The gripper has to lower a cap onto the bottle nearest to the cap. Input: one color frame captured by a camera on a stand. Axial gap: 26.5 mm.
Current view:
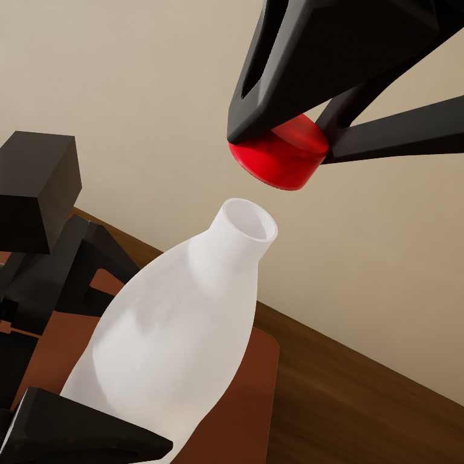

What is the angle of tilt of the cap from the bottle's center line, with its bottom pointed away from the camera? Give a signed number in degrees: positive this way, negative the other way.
3
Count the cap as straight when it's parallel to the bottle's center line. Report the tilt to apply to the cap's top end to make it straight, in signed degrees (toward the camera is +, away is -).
-3°
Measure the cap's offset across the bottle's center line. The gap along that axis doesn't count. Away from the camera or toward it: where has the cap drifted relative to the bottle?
Toward it
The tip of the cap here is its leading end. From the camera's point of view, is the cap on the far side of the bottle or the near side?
The near side
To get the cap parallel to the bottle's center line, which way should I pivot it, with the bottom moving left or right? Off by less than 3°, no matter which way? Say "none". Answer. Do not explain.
none
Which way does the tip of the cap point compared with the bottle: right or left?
Left
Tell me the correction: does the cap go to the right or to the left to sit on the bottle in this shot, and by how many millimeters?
To the right, 6.2 millimeters
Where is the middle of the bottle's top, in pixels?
(250, 218)
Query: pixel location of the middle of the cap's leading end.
(267, 159)
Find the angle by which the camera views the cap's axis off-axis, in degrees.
64°
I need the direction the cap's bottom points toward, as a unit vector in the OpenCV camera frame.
[-0.45, 0.65, 0.61]
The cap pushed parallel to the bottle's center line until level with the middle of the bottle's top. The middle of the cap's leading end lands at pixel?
(234, 215)
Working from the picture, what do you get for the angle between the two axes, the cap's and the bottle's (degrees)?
4°
